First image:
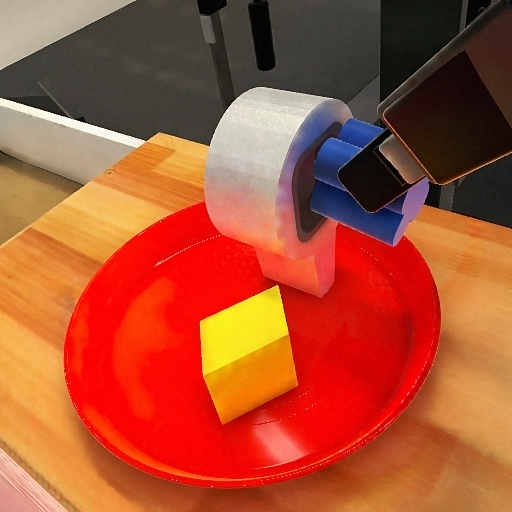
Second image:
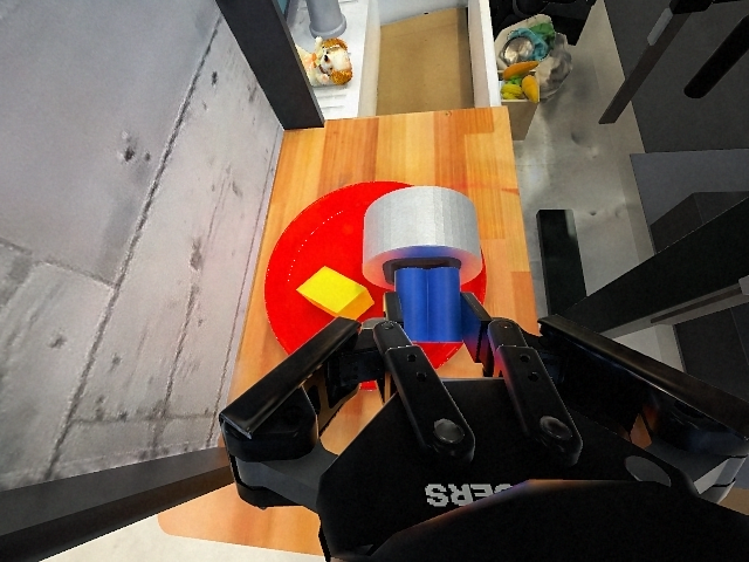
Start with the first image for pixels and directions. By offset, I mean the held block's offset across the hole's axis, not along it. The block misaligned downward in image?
No

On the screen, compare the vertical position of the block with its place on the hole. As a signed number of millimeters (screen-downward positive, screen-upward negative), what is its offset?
-9 mm

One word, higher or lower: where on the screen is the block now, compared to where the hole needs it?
higher

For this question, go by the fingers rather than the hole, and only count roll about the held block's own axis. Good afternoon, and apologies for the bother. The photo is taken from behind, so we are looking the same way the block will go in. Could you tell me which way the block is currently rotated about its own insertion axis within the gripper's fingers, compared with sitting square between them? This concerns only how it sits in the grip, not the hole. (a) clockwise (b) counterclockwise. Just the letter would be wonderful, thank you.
b

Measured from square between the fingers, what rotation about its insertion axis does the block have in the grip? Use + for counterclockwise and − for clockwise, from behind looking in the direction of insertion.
6°

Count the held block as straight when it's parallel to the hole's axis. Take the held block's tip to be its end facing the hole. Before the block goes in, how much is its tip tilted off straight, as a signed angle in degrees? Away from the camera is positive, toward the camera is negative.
-5°

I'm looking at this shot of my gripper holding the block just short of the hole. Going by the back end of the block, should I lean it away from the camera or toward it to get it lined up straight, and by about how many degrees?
Toward the camera, 5°

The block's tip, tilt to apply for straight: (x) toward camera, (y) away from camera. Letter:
y

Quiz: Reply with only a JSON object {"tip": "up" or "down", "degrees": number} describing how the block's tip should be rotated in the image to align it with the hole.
{"tip": "down", "degrees": 8}

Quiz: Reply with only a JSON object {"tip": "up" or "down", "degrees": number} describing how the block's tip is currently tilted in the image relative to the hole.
{"tip": "up", "degrees": 8}

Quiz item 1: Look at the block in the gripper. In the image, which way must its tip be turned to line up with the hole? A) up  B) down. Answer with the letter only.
B

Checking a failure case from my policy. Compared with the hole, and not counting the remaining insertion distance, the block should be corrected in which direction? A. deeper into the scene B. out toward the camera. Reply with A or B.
A
